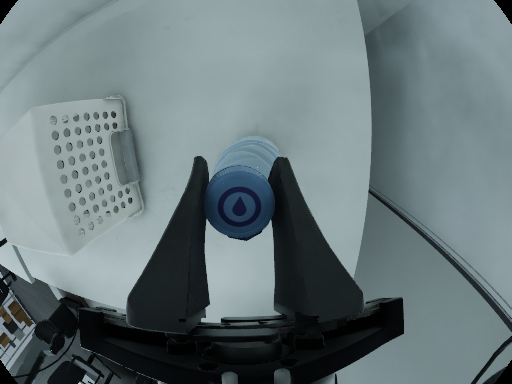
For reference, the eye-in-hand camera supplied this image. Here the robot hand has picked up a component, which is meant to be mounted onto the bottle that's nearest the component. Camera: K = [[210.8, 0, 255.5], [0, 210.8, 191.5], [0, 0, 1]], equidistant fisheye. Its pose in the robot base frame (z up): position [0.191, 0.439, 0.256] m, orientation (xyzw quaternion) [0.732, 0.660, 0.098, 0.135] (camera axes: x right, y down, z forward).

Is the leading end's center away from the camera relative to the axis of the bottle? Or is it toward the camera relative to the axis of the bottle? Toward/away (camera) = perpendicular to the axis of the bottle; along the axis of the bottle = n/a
toward
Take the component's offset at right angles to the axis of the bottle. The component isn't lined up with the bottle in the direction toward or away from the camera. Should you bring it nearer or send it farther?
Farther
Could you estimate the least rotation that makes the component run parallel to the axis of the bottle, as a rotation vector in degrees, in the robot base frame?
[8, 0, 0]
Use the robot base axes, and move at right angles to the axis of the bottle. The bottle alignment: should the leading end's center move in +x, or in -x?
+x
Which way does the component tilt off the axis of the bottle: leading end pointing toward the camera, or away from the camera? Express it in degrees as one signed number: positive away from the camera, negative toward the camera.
3
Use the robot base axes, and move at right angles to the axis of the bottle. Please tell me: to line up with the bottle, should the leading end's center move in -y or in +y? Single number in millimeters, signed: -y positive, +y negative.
1.1
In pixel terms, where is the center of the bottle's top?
(240, 220)
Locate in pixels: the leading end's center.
(238, 196)
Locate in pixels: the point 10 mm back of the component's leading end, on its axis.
(239, 204)
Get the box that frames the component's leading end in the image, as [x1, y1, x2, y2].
[206, 164, 271, 226]
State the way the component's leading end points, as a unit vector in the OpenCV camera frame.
[-0.10, -0.32, 0.94]
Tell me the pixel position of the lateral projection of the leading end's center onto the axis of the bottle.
(240, 222)
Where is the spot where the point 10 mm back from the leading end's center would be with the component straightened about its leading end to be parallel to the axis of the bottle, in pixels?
(236, 204)
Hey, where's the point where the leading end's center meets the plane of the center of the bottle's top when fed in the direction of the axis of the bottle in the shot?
(239, 194)
